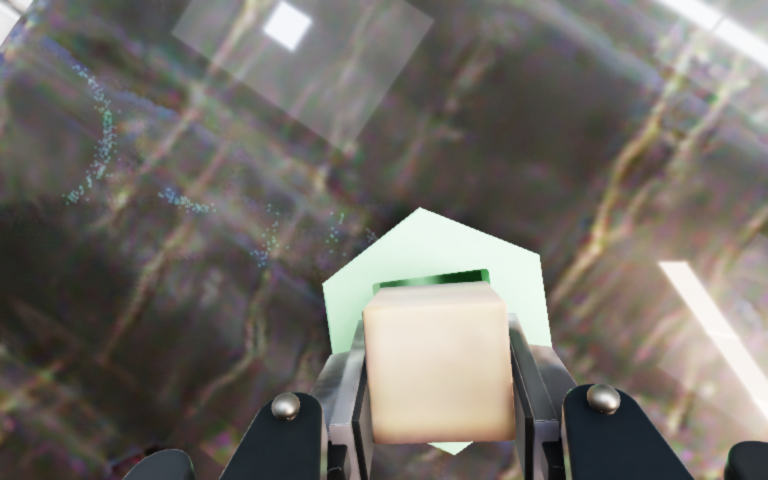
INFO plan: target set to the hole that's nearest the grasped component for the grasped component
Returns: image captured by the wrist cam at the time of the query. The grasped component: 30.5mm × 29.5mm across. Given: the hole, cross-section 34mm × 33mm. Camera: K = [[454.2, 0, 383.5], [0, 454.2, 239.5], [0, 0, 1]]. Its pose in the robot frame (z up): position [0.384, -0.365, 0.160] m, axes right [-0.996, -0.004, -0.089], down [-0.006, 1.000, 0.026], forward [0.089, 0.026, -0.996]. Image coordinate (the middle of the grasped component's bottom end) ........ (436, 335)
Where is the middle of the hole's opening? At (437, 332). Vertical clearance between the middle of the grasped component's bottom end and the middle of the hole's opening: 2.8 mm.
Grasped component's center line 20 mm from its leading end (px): (437, 355)
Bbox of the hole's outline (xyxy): [371, 268, 504, 394]
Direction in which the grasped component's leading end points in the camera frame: [0.11, -0.03, 0.99]
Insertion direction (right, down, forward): [0.09, -0.03, 1.00]
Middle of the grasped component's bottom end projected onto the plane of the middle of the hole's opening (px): (436, 333)
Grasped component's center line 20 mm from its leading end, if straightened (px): (439, 355)
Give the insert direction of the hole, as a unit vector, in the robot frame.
[0.00, 0.00, -1.00]
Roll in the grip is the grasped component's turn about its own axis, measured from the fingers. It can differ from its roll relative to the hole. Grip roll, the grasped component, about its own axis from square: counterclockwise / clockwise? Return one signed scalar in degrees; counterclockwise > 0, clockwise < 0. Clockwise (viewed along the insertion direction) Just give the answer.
0
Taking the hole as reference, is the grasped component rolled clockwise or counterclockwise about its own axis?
Clockwise
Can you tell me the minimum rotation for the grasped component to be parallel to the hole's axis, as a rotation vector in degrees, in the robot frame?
[0, -1, 0]
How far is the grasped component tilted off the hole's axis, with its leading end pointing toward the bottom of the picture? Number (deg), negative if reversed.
0
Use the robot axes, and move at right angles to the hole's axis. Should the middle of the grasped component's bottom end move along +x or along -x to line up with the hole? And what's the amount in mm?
0.2 mm -x
